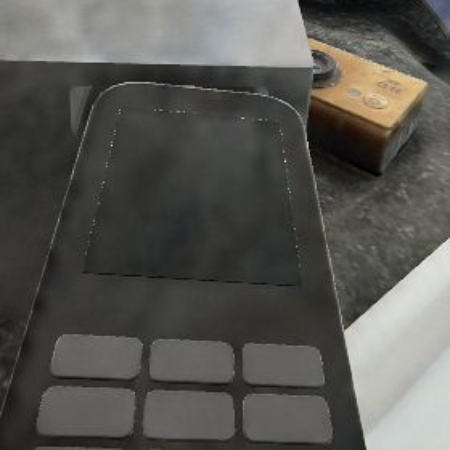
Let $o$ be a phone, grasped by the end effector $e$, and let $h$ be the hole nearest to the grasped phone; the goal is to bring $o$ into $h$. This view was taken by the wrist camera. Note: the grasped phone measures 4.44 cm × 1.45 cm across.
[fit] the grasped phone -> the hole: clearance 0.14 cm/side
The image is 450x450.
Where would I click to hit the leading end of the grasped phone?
[198, 110]
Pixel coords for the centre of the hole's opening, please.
[170, 113]
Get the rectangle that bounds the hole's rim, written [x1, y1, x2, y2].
[67, 82, 269, 144]
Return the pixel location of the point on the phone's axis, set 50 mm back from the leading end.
[190, 306]
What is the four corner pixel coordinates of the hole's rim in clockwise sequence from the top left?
[67, 82], [269, 87], [264, 144], [73, 141]
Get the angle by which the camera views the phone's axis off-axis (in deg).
36 deg
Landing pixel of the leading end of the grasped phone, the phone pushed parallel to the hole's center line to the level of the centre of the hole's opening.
[199, 89]
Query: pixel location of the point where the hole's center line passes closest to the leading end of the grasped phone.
[167, 135]
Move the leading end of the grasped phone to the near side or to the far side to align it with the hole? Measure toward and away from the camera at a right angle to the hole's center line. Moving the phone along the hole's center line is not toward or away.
far side
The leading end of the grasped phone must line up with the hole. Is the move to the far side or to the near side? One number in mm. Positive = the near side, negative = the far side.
-7.6
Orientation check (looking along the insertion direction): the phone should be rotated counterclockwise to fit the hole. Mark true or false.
True
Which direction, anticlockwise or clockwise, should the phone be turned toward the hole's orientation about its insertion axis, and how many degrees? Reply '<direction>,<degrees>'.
anticlockwise,7
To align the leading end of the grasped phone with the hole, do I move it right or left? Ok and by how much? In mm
left, 6.6 mm
